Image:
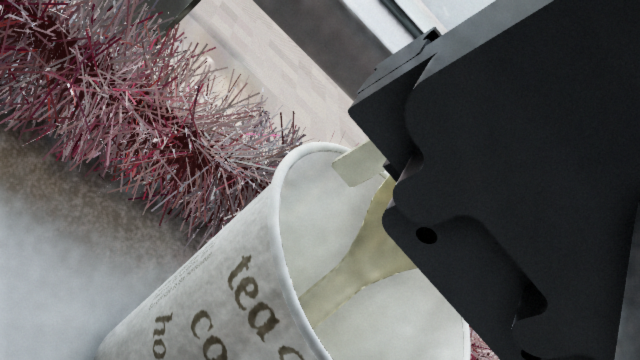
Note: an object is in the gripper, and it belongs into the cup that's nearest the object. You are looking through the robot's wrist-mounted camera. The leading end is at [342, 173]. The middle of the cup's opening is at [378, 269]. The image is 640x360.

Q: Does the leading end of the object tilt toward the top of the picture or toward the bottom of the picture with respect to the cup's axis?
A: up
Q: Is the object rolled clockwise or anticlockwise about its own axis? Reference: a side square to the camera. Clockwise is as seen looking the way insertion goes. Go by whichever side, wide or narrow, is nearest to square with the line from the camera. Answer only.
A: anticlockwise
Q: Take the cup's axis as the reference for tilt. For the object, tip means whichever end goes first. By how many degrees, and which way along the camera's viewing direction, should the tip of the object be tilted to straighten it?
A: 11° toward the camera
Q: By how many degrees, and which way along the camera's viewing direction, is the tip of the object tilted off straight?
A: 11° away from the camera
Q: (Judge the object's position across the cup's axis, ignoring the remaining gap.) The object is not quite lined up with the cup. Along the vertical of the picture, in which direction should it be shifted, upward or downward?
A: Downward
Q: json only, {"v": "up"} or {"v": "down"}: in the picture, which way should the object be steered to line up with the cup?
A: {"v": "down"}
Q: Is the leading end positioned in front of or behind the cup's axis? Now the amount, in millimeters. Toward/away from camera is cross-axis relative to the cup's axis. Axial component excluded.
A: in front, 4.6 mm
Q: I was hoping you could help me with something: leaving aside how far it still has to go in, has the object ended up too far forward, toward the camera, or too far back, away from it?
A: forward
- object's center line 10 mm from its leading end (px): [366, 160]
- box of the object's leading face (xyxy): [329, 158, 355, 189]
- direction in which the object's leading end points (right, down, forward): [-0.64, 0.36, 0.68]
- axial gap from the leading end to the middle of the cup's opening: 9.4 mm
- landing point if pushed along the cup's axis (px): [319, 189]
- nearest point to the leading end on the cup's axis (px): [402, 255]
